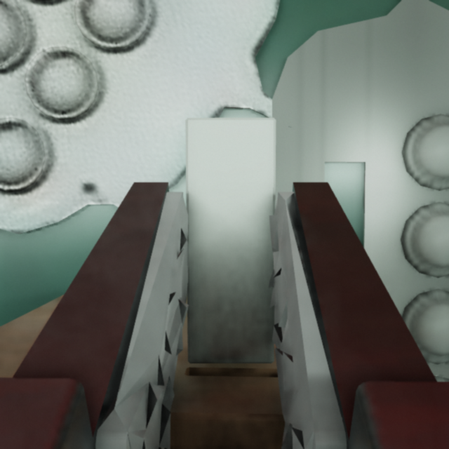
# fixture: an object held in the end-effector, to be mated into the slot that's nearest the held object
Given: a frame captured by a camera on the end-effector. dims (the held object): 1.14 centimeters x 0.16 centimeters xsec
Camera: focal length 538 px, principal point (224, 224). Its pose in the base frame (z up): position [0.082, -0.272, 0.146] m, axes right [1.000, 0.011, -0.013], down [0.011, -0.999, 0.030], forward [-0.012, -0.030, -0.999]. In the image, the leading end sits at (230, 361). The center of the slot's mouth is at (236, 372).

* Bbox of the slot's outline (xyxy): [184, 367, 288, 377]
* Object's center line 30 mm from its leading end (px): (230, 134)
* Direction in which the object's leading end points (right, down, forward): [0.00, 0.99, 0.11]
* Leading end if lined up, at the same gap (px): (236, 362)
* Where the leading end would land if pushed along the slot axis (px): (230, 371)

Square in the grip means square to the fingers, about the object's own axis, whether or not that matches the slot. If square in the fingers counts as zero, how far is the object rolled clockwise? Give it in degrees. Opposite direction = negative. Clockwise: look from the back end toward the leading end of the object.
-1

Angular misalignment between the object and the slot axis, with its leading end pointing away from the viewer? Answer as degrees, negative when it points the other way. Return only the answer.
5

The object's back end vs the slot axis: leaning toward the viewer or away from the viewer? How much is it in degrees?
Toward, 5°

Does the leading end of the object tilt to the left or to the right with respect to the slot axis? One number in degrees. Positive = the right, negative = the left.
1

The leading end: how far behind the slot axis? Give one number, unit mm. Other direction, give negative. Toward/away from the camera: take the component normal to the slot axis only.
0.2

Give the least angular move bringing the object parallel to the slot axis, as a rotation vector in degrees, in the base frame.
[-5, 0, -1]

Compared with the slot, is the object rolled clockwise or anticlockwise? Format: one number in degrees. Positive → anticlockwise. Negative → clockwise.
1

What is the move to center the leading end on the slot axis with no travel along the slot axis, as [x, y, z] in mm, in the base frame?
[0.7, 0.0, 0.2]

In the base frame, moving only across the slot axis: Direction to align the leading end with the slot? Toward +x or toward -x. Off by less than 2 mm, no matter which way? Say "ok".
ok
